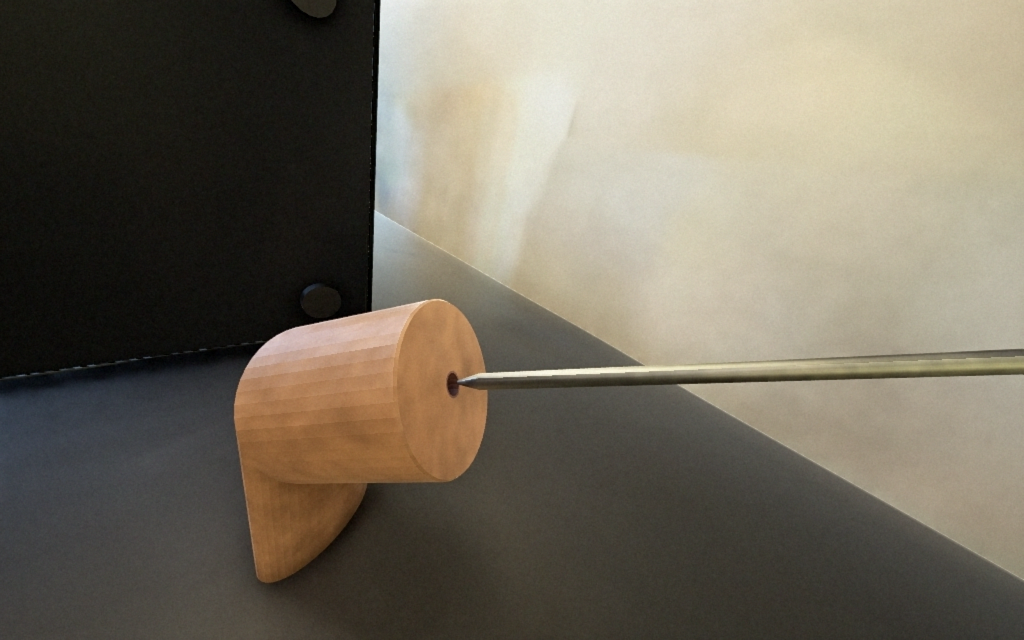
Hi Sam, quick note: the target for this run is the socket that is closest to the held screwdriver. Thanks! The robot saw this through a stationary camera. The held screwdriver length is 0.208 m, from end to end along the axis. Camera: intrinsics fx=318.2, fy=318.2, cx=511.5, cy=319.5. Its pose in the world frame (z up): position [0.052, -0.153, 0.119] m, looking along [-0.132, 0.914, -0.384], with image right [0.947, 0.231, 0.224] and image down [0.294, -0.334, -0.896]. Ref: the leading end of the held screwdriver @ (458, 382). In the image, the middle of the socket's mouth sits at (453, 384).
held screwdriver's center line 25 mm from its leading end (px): (555, 378)
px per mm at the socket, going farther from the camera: 2.0
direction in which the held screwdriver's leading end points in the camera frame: [-0.95, 0.09, 0.31]
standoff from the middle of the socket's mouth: 1 mm
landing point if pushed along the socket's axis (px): (456, 382)
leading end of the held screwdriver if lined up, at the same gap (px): (454, 384)
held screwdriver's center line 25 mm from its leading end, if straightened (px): (554, 371)

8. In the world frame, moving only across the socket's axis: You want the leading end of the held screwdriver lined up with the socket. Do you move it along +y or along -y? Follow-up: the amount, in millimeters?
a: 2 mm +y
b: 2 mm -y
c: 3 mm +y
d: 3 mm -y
b

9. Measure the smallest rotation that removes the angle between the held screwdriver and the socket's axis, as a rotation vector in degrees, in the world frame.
[-1, -4, 1]

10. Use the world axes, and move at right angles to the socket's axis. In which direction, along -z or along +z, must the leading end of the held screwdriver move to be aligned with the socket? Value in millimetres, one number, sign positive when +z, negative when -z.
0

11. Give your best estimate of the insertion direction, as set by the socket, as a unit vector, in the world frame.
[-0.88, 0.00, -0.47]

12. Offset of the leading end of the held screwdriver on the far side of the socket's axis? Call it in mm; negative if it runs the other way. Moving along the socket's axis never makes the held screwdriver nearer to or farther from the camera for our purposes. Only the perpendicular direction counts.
2

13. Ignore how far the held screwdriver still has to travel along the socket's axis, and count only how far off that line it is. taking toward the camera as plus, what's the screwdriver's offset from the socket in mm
-2 mm

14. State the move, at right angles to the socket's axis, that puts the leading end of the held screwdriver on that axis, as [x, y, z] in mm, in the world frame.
[-0.2, -1.6, 0.4]
